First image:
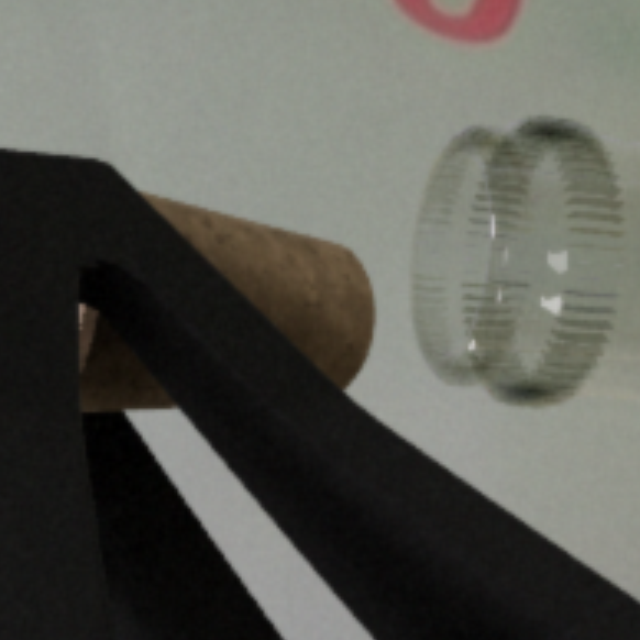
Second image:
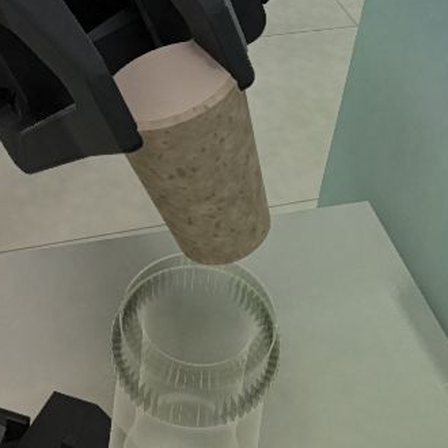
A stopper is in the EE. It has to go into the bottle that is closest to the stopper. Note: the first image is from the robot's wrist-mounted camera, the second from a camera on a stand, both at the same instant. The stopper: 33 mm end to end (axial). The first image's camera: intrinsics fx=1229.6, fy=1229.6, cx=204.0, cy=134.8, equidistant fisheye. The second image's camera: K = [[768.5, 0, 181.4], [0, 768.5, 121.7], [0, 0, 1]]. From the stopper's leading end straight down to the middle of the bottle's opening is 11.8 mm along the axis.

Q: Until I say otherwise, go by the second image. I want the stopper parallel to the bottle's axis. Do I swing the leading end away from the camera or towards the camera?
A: away

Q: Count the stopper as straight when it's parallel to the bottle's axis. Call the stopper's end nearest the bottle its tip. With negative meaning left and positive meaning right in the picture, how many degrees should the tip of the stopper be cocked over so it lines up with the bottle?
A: -21.3°

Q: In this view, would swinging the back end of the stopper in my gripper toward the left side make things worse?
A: Yes

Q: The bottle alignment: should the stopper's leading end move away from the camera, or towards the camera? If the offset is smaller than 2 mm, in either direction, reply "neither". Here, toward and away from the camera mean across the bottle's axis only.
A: towards

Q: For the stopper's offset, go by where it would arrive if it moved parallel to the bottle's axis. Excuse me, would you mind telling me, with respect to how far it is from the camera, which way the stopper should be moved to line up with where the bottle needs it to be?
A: Nearer the camera

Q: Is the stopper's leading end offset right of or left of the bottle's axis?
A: right

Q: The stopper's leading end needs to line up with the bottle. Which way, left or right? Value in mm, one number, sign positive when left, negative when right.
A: 3
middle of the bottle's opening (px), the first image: (447, 253)
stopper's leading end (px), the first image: (330, 321)
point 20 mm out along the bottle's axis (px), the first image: (266, 235)
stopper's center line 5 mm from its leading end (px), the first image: (292, 318)
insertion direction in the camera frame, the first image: [0.98, 0.12, 0.13]
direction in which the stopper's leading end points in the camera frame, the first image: [0.86, 0.16, 0.48]
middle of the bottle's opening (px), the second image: (199, 308)
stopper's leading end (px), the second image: (225, 232)
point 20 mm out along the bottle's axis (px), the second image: (208, 233)
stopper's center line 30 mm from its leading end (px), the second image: (173, 97)
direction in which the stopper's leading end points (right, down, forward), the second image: [0.30, 0.78, 0.55]
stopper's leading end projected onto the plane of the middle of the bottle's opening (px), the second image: (219, 275)
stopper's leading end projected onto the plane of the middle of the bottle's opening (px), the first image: (435, 330)

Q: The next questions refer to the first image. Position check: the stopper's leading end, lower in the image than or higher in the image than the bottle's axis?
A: lower
